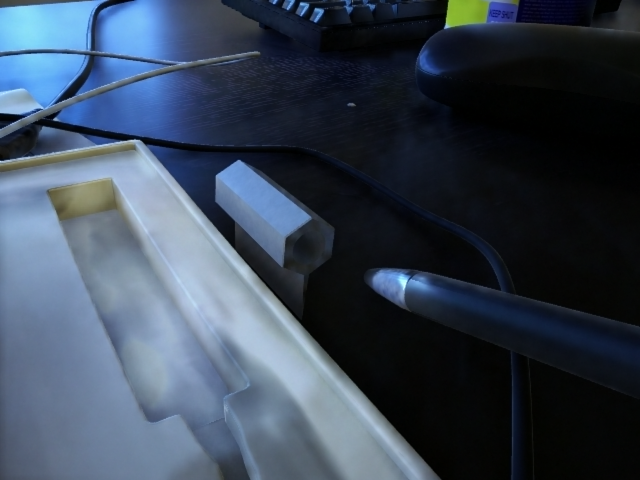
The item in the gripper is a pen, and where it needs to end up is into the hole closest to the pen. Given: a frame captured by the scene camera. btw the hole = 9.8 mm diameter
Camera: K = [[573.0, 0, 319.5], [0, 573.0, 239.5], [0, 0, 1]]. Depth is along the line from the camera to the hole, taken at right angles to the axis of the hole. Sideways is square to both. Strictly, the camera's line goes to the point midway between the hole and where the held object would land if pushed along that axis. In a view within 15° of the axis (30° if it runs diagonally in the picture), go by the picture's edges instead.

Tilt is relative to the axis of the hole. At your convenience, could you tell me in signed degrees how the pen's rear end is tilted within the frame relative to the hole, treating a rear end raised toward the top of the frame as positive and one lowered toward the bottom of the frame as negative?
+11°

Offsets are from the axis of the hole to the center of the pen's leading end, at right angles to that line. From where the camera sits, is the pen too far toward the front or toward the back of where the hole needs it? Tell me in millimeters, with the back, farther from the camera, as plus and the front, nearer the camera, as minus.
+7.3 mm

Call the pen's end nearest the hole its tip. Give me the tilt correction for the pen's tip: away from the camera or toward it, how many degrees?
Toward the camera, 20°

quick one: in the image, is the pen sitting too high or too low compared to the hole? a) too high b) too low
a
